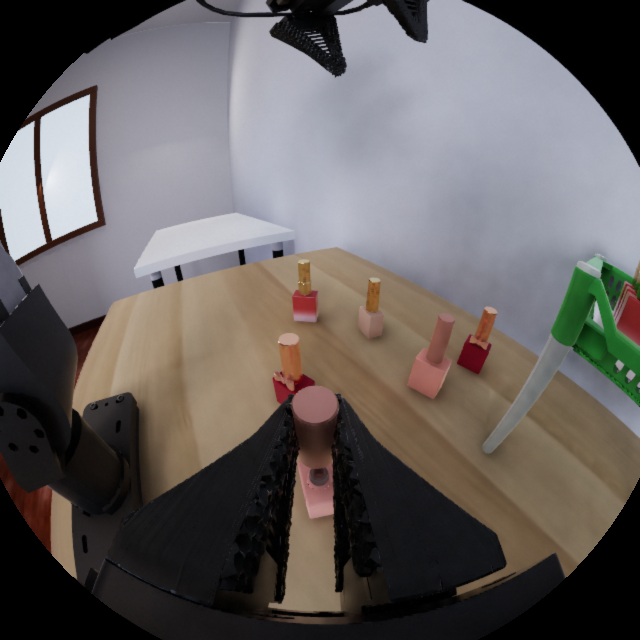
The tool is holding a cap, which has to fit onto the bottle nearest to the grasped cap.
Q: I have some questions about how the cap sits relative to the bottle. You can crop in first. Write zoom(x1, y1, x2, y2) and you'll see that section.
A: zoom(260, 370, 380, 490)
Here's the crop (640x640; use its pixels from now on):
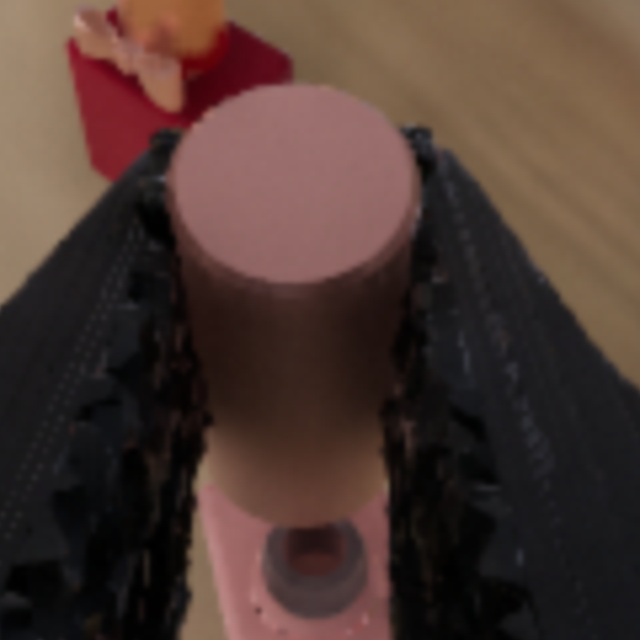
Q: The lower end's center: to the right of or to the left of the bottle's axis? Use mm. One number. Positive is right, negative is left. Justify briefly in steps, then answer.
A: Lower end at (300, 436), bottle at (314, 547)
Gap along the axis ≈ 27.6 mm
Pushed straight on, it lands at (307, 550)
Its miss has a component of 7.3 px left
Scale that way ≈ 9.69 px/mm
Offset = 7.3 / 9.69 = 0.8 mm
So: -0.8
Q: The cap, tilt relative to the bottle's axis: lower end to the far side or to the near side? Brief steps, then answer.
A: If it were straight, the cap would be seen about 27° from end-on
It's seen about 21° from end-on
Its top leans 27 - 21 = 6° to the near side, so its lower end points to the far side
So: far side
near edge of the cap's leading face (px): (304, 527)
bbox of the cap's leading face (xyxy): [201, 350, 399, 527]
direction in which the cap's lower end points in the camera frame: [0.00, 0.78, 0.62]
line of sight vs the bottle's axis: 22°
